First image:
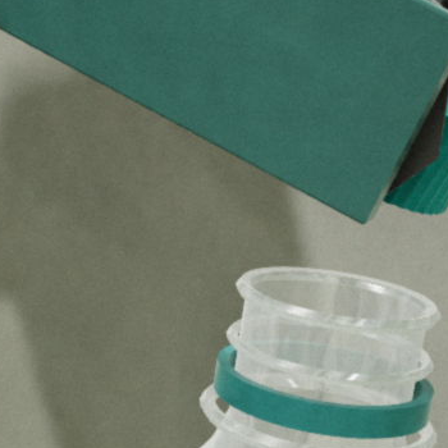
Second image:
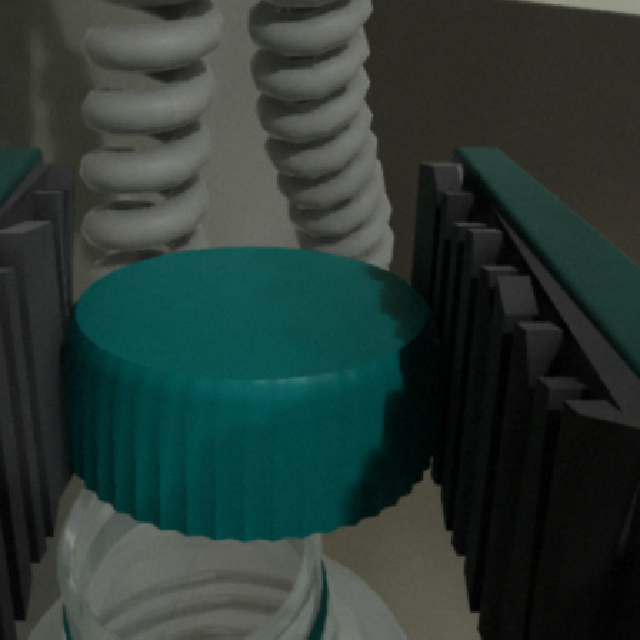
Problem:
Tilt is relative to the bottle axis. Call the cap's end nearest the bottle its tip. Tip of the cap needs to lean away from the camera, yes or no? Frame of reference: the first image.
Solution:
No
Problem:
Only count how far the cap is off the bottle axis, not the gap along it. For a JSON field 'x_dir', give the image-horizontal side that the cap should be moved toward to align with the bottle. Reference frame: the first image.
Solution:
right
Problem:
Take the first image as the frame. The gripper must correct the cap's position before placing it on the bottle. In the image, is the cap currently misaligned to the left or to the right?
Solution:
To the left
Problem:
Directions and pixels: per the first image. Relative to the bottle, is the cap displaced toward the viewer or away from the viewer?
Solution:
Toward the viewer
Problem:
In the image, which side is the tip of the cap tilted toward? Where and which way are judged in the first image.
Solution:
Left
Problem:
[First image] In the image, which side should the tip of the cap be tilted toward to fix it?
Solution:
Right
